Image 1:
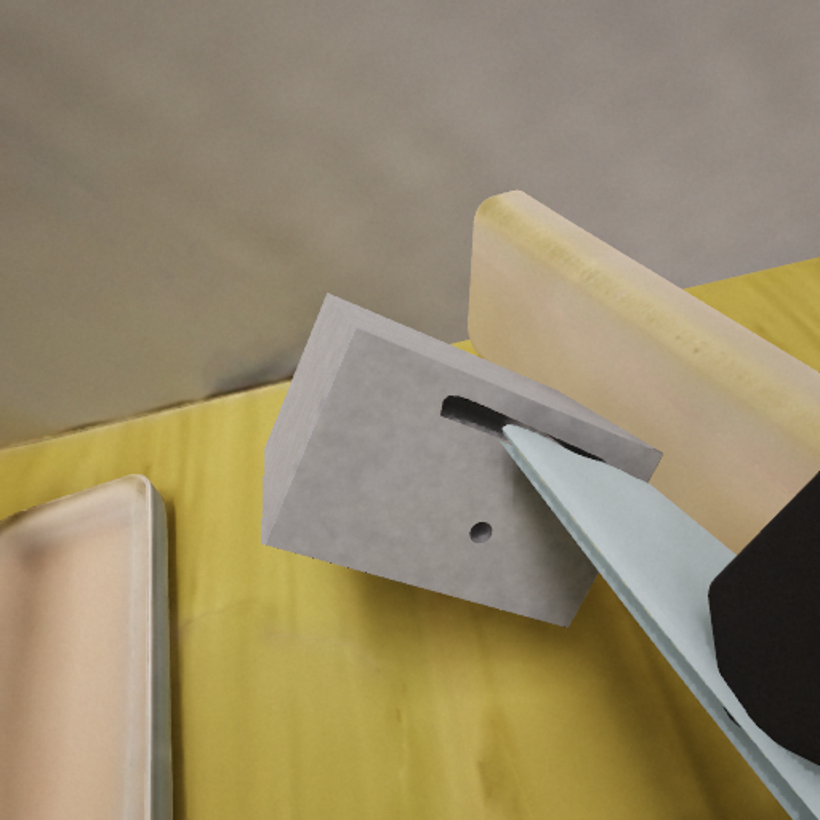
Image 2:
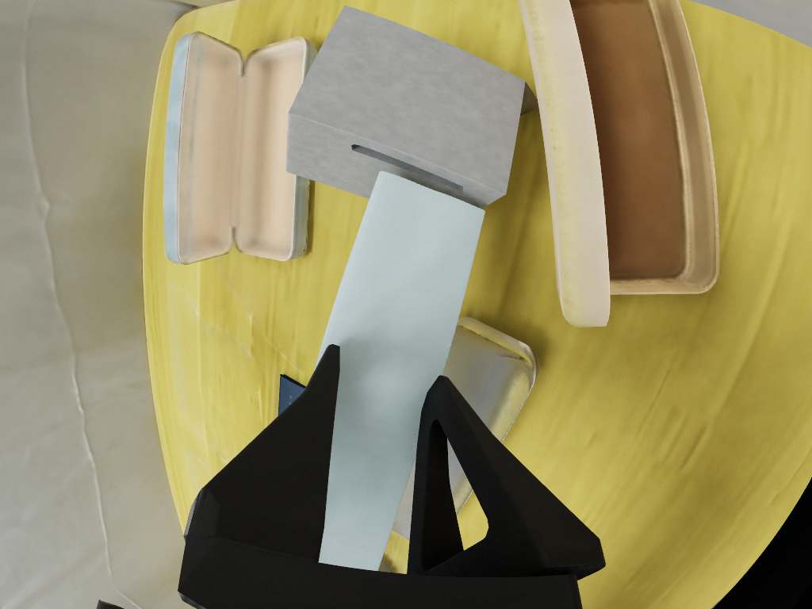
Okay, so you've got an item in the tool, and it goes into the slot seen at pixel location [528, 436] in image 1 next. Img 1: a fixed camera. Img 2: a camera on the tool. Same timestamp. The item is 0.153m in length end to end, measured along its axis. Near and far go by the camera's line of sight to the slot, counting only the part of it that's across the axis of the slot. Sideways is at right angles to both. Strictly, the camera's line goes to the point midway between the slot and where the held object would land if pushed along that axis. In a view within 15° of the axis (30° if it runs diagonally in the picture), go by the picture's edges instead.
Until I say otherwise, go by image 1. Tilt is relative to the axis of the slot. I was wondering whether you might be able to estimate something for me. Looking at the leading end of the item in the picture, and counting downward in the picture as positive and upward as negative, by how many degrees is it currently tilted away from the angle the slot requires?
-4°
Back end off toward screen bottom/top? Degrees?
Toward screen bottom, 4°
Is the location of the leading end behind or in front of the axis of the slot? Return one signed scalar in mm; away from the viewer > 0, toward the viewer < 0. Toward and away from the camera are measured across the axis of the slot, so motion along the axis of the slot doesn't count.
11
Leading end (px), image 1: (581, 460)
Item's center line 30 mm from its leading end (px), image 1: (658, 535)
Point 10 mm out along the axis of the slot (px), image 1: (548, 452)
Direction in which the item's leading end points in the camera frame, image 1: [-0.18, -0.36, 0.92]
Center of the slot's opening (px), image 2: (409, 167)
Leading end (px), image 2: (435, 190)
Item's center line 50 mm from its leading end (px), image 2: (396, 326)
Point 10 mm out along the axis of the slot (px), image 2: (402, 191)
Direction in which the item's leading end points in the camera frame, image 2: [0.27, -0.96, 0.08]
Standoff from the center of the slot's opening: 5 mm
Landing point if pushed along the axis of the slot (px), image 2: (438, 178)
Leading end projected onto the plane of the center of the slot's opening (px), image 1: (570, 451)
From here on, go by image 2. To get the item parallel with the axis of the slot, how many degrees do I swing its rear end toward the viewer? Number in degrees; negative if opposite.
4
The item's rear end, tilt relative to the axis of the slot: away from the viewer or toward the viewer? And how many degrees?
Away, 4 deg
